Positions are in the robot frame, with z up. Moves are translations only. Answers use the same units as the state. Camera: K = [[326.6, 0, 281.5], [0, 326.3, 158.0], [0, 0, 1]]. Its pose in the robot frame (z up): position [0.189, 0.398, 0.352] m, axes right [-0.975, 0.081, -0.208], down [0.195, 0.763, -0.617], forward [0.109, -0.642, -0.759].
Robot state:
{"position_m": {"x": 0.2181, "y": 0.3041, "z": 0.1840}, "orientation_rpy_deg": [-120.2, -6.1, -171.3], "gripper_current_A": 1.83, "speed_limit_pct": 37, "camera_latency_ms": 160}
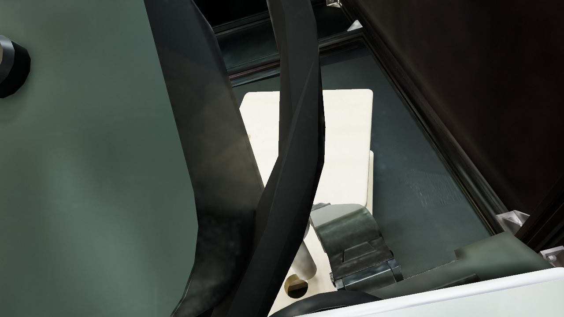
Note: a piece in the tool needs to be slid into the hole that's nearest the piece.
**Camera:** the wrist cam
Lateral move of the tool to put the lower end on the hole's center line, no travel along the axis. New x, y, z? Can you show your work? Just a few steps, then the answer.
Now at {"x": 0.2181, "y": 0.3041, "z": 0.1840}
Move by {"x": 0.0098, "y": 0.0049, "z": 0.0000}
x: 0.2181 + 0.0098 = 0.2279
y: 0.3041 + 0.0049 = 0.3090
z: 0.1840 + 0.0000 = 0.1840
Answer: {"x": 0.2279, "y": 0.3090, "z": 0.1840}
